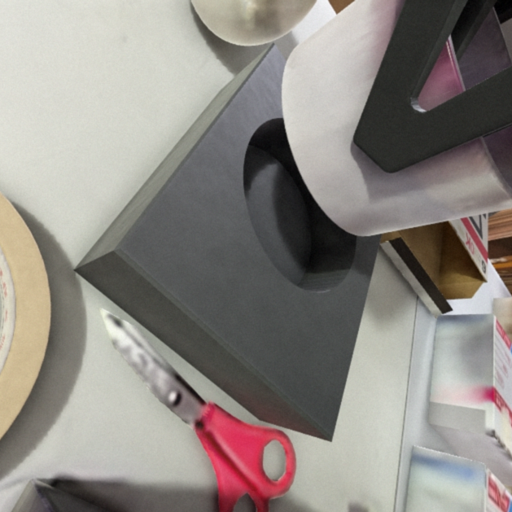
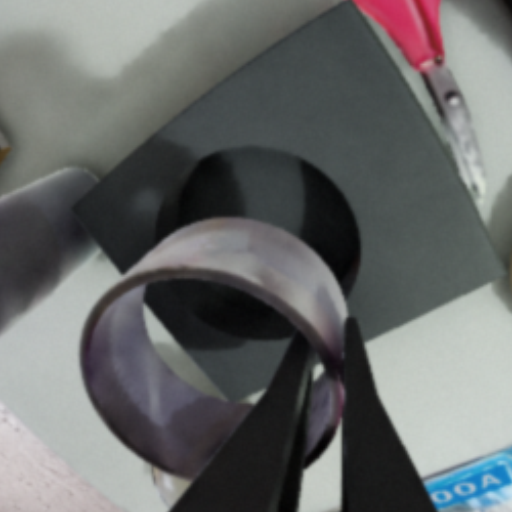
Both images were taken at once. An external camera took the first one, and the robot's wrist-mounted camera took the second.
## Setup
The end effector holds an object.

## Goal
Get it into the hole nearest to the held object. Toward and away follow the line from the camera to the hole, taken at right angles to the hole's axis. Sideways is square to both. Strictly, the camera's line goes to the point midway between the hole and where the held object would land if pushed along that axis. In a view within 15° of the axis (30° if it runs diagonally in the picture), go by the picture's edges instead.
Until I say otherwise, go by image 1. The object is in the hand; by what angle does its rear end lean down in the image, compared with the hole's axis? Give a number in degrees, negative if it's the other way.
1.6
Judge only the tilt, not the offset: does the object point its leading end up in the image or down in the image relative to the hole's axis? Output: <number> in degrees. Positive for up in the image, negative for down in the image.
1.6
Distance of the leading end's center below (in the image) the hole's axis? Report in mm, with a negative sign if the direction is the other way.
-19
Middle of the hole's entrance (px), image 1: (307,203)
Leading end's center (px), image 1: (345,139)
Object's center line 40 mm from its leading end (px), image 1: (478,79)
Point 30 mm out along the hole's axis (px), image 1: (378,178)
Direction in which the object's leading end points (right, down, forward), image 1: [-0.55, 0.14, 0.82]
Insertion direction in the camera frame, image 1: [-0.55, 0.17, 0.82]
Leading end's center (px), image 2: (236,323)
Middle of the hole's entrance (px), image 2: (253,251)
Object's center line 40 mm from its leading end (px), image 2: (206,390)
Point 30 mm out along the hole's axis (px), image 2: (234,285)
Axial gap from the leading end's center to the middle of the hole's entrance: 22 mm
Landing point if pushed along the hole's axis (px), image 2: (249,295)
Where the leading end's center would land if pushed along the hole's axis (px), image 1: (297,162)
